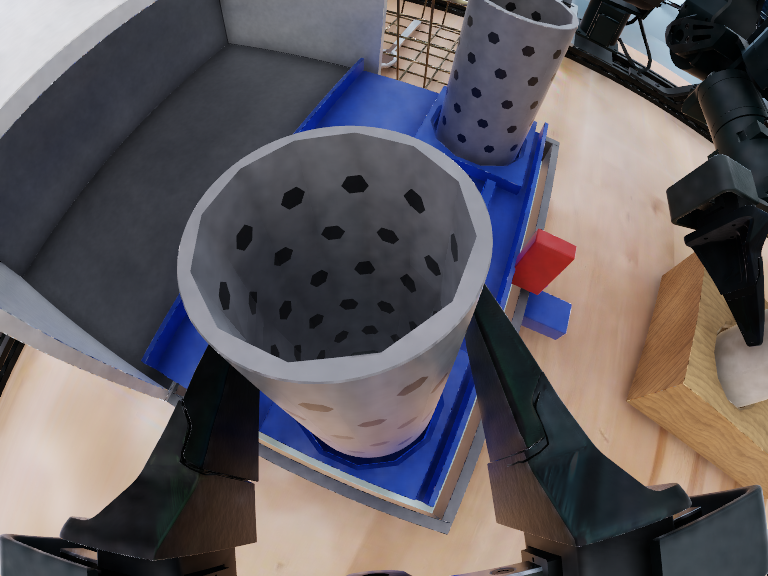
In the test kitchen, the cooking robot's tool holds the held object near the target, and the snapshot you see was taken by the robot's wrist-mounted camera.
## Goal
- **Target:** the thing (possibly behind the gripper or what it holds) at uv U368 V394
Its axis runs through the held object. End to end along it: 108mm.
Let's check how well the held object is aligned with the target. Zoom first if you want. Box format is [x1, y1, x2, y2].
[120, 126, 570, 576]
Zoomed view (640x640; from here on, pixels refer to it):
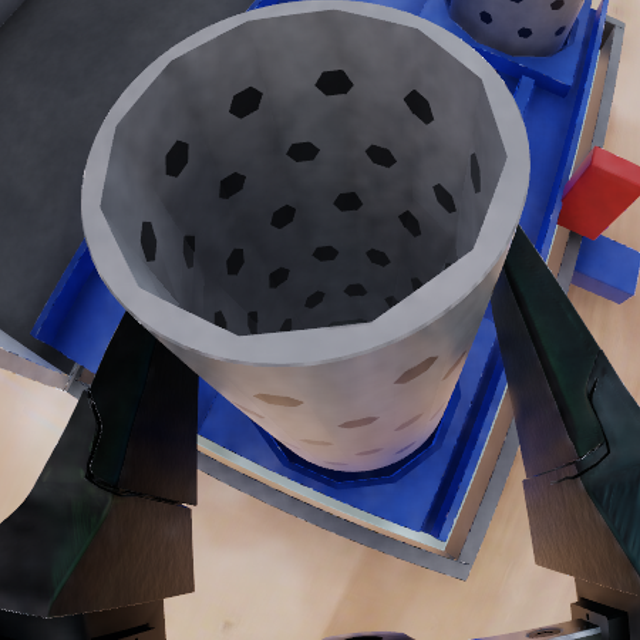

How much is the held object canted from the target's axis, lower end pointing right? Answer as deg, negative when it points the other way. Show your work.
Lower end at (353, 375)
50 mm back along its center line: (337, 313)
If it were straight, that would be at (362, 338)
The difference has a component of 25.4 px left
At about 4.71 px/mm, that's 25.4 / 4.71 = 5.4 mm
Its rear end leans asin(5.4 / 50) = 6° that way, so its lower end points right
Answer: 6

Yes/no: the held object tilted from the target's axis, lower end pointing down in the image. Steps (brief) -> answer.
Lower end at (353, 375)
50 mm back along its center line: (337, 313)
If it were straight, that would be at (362, 338)
The difference has a component of 25.4 px up in the image
At about 4.55 px/mm, that's 25.4 / 4.55 = 5.6 mm
Its rear end leans asin(5.6 / 50) = 6° that way, so its lower end points down in the image
Answer: yes

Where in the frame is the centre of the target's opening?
(353, 381)

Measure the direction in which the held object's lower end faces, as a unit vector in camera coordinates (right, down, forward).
[0.03, 0.51, 0.86]

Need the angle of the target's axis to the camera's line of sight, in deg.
9°

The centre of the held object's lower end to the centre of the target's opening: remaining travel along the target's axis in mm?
Hard to tell when looking along the axis: about 0 to 12 mm. A look from the side would help.

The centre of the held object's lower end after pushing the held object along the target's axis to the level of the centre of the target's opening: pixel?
(352, 378)
